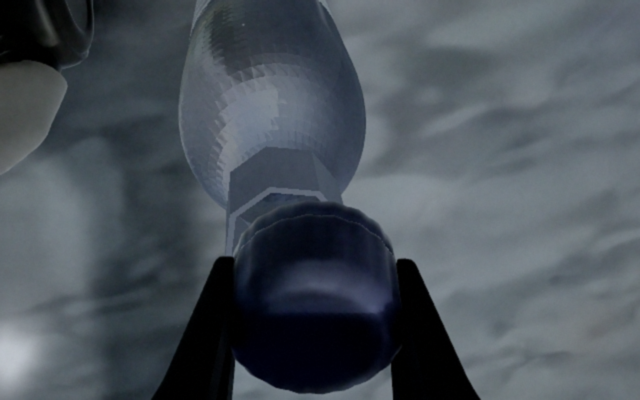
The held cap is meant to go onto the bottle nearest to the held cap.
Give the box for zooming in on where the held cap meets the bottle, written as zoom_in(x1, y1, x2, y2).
zoom_in(190, 140, 450, 400)
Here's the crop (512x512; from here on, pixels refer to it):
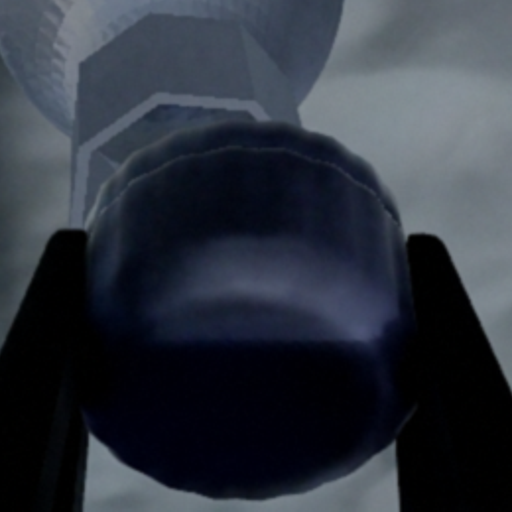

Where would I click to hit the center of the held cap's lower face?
[244, 235]

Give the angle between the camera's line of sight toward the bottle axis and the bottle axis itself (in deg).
33.6°

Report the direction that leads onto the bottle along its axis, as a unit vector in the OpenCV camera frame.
[-0.10, -0.50, 0.86]

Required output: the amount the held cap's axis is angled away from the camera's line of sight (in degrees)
40.5°

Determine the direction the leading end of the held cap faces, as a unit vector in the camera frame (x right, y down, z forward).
[-0.02, -0.58, 0.81]

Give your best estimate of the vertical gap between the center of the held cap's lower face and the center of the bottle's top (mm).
12.5 mm

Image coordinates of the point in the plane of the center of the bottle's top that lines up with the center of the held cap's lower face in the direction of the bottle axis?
[234, 174]

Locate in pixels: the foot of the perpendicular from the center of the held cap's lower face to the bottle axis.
[197, 260]

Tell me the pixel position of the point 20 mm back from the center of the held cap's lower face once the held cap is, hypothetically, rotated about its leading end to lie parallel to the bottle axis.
[264, 354]

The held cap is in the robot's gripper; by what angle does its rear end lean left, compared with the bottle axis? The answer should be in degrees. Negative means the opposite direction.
+5.2

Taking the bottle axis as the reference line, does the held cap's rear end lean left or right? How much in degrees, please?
Left, 5.2°

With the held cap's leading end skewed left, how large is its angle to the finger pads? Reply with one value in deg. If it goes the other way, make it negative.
+0.5

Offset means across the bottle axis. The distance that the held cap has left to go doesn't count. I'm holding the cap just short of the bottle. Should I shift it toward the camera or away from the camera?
I should shift it away from the camera.

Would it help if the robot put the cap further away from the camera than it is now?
Yes

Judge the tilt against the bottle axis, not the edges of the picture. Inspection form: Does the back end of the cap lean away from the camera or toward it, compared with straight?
The back end leans 4.8° away from the camera.
